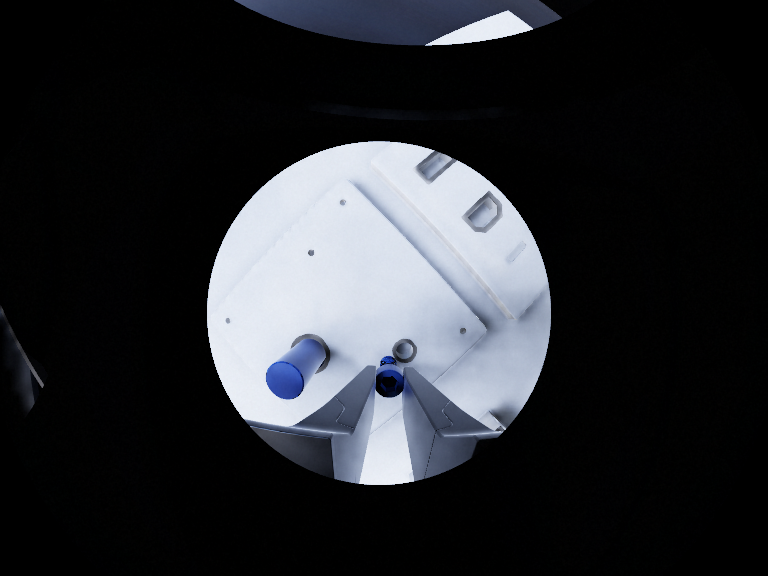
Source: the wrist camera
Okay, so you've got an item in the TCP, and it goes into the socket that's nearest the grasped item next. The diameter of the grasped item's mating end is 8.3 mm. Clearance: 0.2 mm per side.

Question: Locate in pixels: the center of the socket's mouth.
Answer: [404, 351]
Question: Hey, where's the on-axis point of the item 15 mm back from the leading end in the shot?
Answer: [388, 373]
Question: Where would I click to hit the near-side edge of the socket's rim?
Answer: [403, 342]
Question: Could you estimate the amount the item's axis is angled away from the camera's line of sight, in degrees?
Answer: 18
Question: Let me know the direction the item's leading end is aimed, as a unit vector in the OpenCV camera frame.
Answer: [0.00, -0.04, 1.00]
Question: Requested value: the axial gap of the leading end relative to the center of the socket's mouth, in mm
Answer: 1
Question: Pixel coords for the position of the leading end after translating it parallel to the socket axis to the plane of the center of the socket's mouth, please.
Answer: [388, 362]
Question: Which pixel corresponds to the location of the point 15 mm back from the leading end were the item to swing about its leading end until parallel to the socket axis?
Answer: [389, 372]
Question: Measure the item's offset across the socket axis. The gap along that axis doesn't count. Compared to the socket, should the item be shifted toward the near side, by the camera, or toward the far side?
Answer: Toward the near side, 4 mm.
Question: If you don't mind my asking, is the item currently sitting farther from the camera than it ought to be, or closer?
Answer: farther
